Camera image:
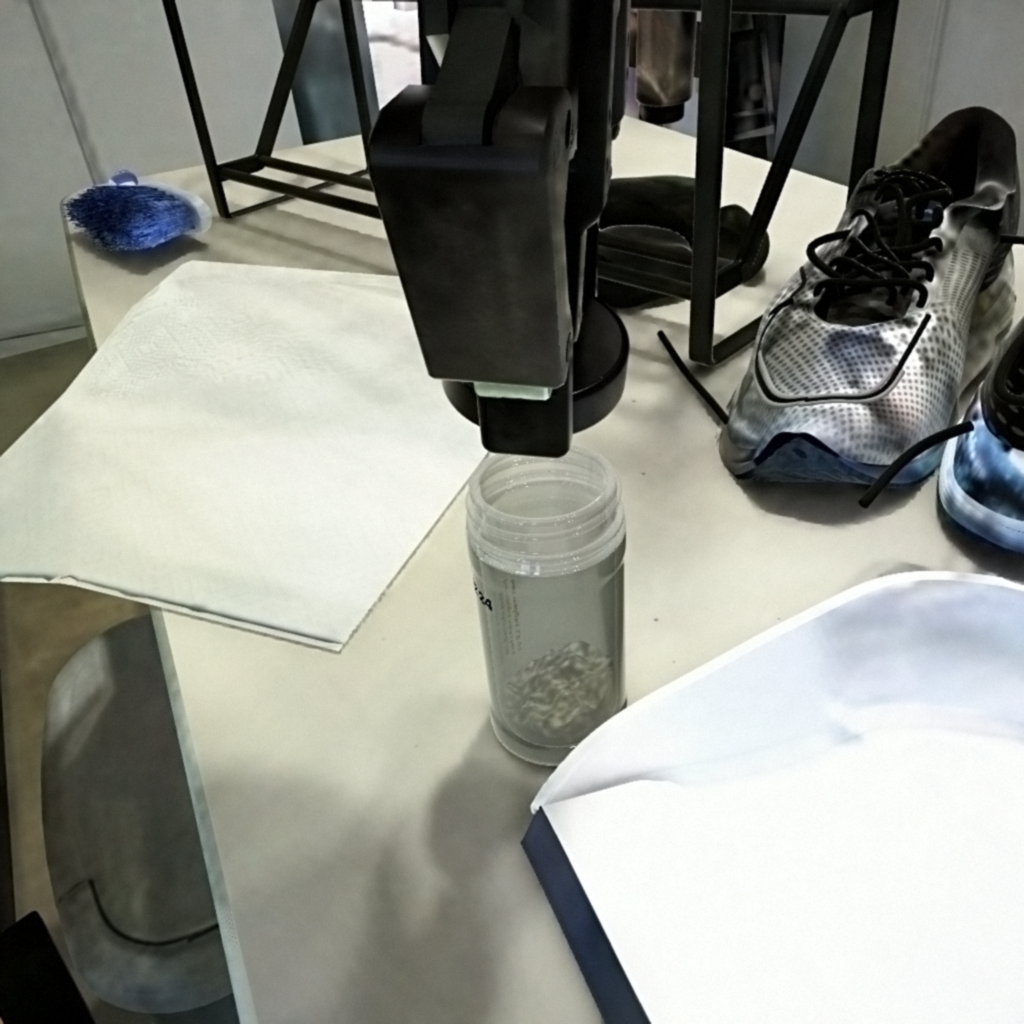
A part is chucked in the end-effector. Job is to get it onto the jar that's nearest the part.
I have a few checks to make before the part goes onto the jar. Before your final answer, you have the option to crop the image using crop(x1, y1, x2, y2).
crop(390, 350, 700, 660)
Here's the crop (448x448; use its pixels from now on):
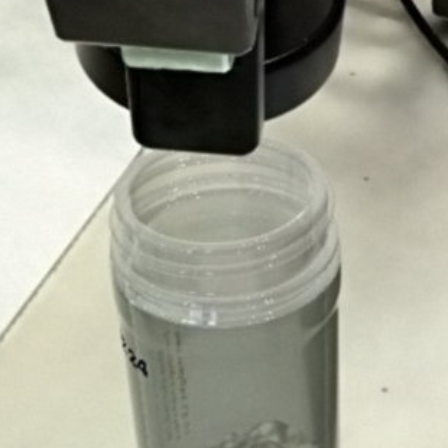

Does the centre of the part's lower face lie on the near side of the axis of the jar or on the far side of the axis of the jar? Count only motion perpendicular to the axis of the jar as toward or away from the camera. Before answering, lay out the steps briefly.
Bottom at (206, 34), jar at (219, 185)
Gap along the axis ≈ 31.7 mm
Pushed straight on, it lands at (217, 175)
Its miss has a component of 10.3 px to the far side
Scale that way ≈ 2.75 px/mm
Offset = 10.3 / 2.75 = 3.7 mm
Answer: far side

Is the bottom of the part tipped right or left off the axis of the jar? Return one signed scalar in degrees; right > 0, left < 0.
-5

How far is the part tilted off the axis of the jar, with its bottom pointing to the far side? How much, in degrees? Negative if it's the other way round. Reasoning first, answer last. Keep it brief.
If it were straight, the part would be seen about 63° from end-on
It's seen about 48° from end-on
Its top leans 63 - 48 = 15° to the near side, so its bottom points to the far side
Answer: +15
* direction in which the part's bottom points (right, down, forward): [-0.02, 0.64, 0.77]
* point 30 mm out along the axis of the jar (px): (209, 51)
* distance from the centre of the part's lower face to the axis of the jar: 3.7 mm
